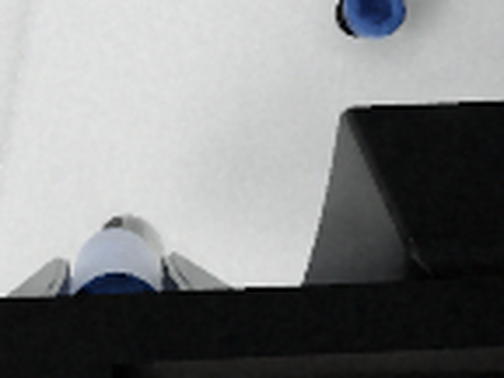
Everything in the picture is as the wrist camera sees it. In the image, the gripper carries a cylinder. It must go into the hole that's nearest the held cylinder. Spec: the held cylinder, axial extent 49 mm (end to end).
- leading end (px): (116, 274)
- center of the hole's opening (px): (127, 257)
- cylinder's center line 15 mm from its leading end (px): (117, 290)
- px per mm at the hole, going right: 4.6

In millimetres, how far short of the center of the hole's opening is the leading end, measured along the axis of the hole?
Can't tell exactly when looking along the axis: about 23 to 47 mm. A look from the side would settle it.
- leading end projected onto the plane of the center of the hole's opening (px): (129, 257)

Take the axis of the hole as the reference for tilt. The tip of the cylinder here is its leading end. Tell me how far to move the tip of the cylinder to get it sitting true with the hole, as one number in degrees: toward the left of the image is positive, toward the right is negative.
-5.5°

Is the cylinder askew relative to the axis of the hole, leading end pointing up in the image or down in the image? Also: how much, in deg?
up, 2.5 deg

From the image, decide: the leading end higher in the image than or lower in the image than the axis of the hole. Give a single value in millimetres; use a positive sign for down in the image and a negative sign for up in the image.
-0.1
